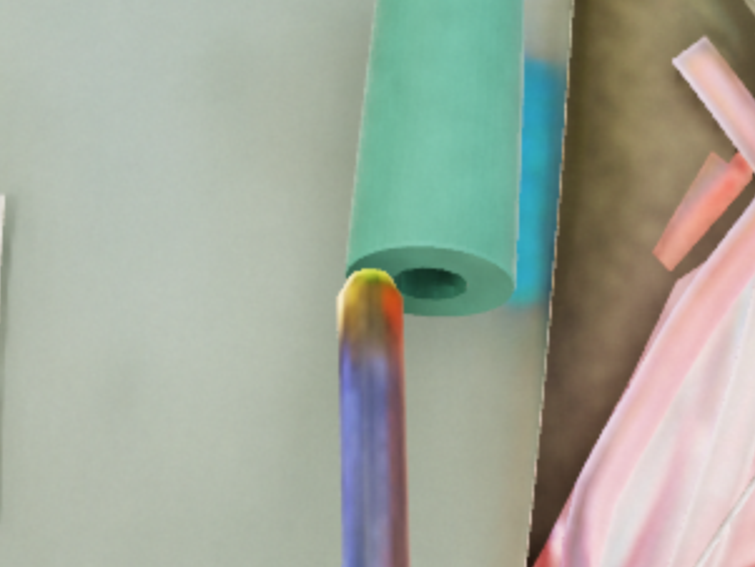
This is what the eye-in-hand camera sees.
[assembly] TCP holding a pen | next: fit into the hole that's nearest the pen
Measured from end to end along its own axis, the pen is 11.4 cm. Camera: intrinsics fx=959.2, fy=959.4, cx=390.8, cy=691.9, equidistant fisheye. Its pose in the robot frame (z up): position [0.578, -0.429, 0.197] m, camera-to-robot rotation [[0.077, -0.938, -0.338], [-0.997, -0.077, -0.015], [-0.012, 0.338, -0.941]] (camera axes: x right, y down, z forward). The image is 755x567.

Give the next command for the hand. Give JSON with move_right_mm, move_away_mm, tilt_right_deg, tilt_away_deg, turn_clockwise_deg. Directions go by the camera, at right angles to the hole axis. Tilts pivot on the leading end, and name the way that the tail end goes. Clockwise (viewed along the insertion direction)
{"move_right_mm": 7.9, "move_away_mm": 2.5, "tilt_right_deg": -6, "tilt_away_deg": -1, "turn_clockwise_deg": 0}
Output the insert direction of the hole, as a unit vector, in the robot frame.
[0.94, 0.00, -0.35]
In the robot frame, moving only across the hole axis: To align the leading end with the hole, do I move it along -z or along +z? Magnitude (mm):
-z, 2.4 mm
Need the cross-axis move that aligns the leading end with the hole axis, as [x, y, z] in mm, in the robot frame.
[-0.9, -7.9, -2.4]
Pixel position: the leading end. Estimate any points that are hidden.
(369, 277)
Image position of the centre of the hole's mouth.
(429, 284)
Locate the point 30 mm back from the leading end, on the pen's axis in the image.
(374, 499)
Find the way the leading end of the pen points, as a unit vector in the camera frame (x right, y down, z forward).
[-0.02, -1.00, 0.00]
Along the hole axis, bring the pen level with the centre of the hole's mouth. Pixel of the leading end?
(370, 271)
